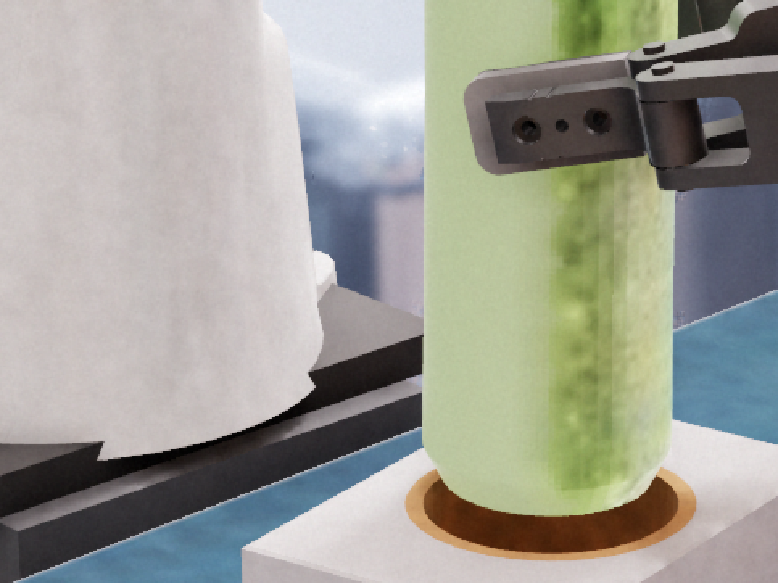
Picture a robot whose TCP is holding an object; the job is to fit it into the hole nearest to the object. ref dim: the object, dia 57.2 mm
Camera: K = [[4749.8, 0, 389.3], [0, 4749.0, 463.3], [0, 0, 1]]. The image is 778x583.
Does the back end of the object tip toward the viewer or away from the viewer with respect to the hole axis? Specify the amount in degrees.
Away, 0.1 degrees

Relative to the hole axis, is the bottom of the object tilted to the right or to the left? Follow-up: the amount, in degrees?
Left, 0.7 degrees

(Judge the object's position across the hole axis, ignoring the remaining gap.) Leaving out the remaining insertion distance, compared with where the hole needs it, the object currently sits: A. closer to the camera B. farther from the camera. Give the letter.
B

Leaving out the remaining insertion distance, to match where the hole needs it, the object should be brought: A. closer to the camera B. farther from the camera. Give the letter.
A
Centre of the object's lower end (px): [546, 477]
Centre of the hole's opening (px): [551, 502]
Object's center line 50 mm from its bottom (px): [549, 272]
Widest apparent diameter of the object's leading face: 212 px
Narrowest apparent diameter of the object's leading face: 82 px
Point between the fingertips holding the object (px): [526, 81]
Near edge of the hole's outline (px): [551, 553]
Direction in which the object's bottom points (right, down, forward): [0.00, 0.92, 0.38]
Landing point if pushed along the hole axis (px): [546, 487]
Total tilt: 0.7 degrees
